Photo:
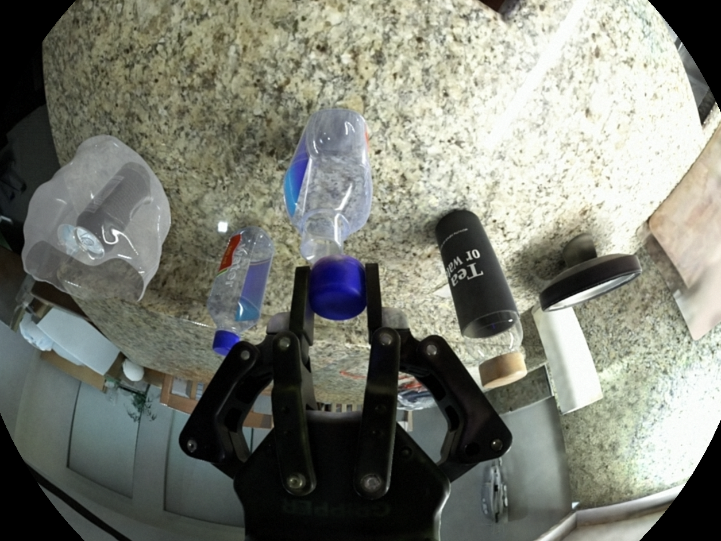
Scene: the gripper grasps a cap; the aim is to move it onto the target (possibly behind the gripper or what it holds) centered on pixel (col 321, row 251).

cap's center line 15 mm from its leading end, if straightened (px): (337, 297)
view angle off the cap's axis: 47°
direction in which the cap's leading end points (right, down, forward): [-0.03, -0.70, 0.71]
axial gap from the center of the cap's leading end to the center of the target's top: 14.6 mm
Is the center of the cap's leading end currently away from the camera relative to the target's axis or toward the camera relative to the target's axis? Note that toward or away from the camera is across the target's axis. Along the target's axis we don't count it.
away
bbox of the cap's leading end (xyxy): [310, 254, 366, 292]
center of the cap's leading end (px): (338, 274)
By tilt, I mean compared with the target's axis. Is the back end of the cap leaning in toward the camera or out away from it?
toward
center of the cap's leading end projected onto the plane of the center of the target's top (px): (339, 255)
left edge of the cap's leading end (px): (310, 272)
